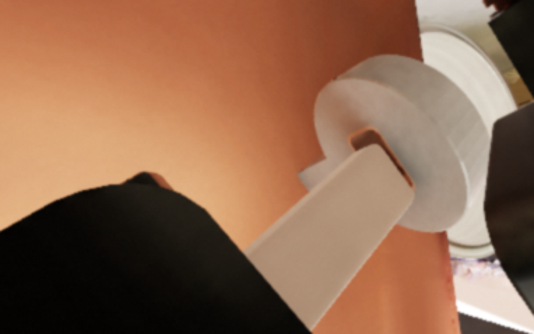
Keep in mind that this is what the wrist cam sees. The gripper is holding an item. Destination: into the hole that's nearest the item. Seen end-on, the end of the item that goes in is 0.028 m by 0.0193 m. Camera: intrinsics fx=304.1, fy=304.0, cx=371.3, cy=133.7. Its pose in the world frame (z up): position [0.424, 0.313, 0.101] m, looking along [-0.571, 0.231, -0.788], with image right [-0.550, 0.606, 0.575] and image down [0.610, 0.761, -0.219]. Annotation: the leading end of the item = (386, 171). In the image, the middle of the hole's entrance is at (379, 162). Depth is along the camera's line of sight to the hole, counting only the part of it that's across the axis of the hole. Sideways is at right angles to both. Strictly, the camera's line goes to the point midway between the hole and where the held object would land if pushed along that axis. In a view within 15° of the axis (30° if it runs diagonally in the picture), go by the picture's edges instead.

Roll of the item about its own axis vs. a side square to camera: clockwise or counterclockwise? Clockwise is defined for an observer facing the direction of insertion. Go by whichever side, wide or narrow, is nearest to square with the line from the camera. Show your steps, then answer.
Across its leading end, its midline runs from (368, 146) to (405, 196)
Square to the camera, that would run from (363, 149) to (410, 193)
So it's rolled about 18° clockwise
So: clockwise

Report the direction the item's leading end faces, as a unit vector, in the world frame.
[-0.99, 0.10, -0.02]

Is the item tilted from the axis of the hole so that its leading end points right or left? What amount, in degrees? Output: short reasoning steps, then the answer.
Leading end at (386, 171)
50 mm back along its center line: (294, 269)
If it were straight, that would be at (294, 268)
The difference has a component of 0.5 px right
At about 3.26 px/mm, that's 0.5 / 3.26 = 0.2 mm
Its rear end leans asin(0.2 / 50) = 0° that way
So: 0 degrees

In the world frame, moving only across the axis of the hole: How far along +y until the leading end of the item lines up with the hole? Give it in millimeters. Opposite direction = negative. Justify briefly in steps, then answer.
Move right ≈ -4.6 mm, along [0.09, 0.94, 0.34]
Move farther from the camera ≈ 2.1 mm, along [0.03, 0.34, -0.94]
y: -4.6 × 0.94 + 2.1 × 0.34 = -3.6 mm
So: -3.6

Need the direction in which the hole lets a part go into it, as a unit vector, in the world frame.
[-1.00, 0.10, 0.00]

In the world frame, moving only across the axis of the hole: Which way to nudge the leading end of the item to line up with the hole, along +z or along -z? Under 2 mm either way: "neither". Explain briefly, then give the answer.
Move right ≈ -4.6 mm, along [0.09, 0.94, 0.34]
Move farther from the camera ≈ 2.1 mm, along [0.03, 0.34, -0.94]
z: -4.6 × 0.34 + 2.1 × -0.94 = -3.5 mm
So: -z
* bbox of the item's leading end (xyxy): [357, 140, 418, 198]
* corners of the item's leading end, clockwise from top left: (357, 151), (380, 140), (418, 193), (392, 198)
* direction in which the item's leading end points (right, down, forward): [0.60, -0.53, 0.60]
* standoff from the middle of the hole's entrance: 2.1 mm
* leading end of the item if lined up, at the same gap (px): (376, 165)
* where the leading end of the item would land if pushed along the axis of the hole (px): (389, 168)
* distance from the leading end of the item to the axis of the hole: 5.0 mm
